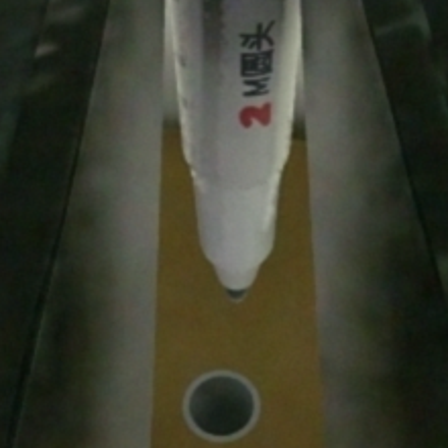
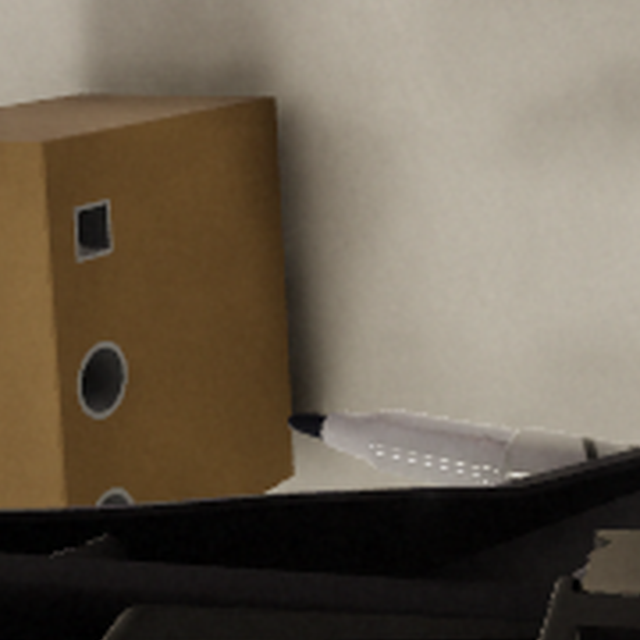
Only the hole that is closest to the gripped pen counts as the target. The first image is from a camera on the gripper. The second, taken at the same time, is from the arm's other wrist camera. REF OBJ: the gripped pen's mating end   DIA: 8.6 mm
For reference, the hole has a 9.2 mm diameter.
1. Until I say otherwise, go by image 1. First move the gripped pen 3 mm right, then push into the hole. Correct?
Not yet. That move goes the wrong way. Swing the gripped pen's back end 6 deg away from the camera, pivoting on its leading end. Move the gripped pen 3 mm left. Then slide it straight in.
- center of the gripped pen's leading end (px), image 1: [236, 296]
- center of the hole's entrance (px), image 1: [221, 405]
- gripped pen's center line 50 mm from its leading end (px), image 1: [236, 59]
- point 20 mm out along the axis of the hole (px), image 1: [217, 339]
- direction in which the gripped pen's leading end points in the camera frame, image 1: [0.02, 0.48, 0.87]
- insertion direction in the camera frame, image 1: [0.04, 0.58, 0.82]
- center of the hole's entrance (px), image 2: [102, 380]
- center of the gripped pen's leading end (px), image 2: [289, 420]
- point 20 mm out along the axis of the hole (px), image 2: [218, 393]
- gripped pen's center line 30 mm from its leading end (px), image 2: [479, 458]
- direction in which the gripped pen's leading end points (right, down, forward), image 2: [-0.84, -0.06, 0.54]
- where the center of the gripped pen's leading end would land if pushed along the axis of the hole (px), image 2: [105, 397]
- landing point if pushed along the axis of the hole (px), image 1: [240, 405]
